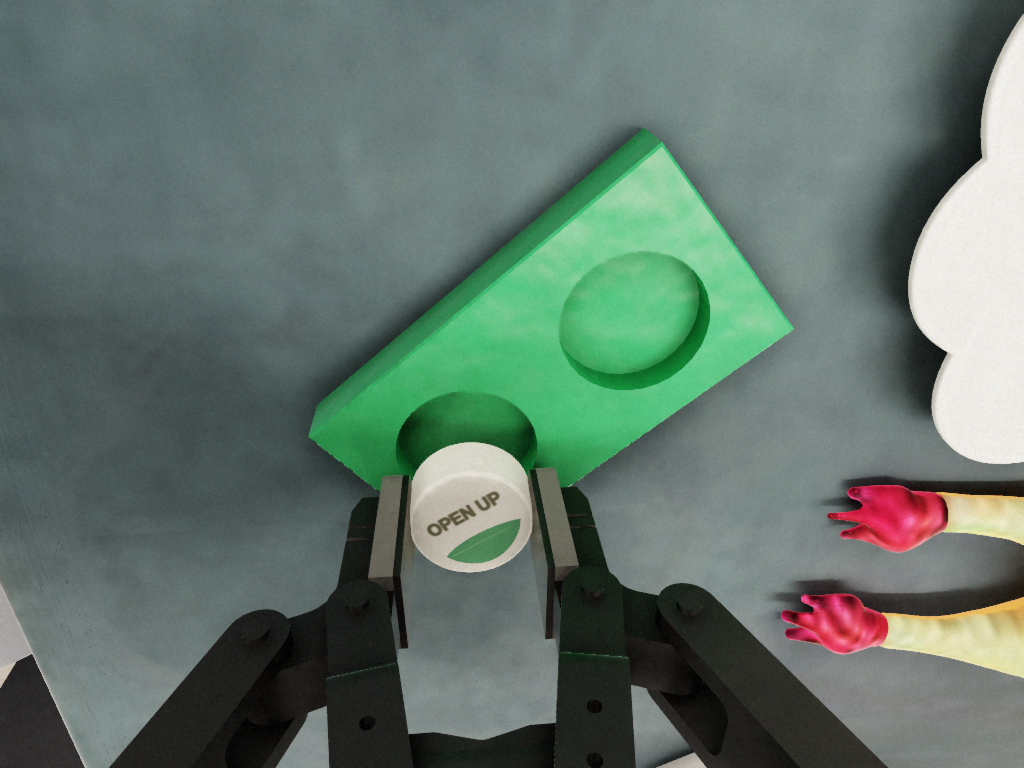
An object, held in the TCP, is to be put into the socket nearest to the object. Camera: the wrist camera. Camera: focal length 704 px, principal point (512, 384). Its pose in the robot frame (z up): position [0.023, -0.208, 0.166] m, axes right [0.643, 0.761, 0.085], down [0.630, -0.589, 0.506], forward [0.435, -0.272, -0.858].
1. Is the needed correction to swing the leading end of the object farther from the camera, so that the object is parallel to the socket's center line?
no

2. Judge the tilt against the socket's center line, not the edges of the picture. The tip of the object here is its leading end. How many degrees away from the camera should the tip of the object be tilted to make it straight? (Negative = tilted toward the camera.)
-4°

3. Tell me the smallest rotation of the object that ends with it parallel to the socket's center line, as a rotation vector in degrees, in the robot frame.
[2, 3, 0]

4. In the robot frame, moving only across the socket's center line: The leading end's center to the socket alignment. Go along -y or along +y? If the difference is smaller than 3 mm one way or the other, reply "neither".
+y

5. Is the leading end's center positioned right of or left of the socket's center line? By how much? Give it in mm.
0.3 mm right

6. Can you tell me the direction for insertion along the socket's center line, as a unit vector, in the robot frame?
[0.00, 0.00, -1.00]

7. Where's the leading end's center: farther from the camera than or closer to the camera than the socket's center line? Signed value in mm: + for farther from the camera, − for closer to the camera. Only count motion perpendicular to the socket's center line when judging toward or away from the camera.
11.3

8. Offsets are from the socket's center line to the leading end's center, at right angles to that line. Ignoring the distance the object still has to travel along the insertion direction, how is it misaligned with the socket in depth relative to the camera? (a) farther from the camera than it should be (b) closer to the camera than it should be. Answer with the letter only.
a

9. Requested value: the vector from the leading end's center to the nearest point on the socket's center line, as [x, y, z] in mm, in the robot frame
[-8.9, 7.0, 0.0]
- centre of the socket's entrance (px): (467, 451)
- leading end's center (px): (470, 492)
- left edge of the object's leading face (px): (410, 496)
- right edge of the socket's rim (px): (537, 447)
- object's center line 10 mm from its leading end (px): (471, 516)
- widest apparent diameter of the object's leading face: 119 px
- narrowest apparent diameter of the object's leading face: 98 px
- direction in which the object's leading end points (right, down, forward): [-0.08, -0.44, 0.89]
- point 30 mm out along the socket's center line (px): (471, 530)
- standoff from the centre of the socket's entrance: 3.1 mm
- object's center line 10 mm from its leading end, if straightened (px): (471, 518)
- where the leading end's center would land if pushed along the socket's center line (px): (469, 485)
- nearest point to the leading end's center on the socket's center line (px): (467, 458)
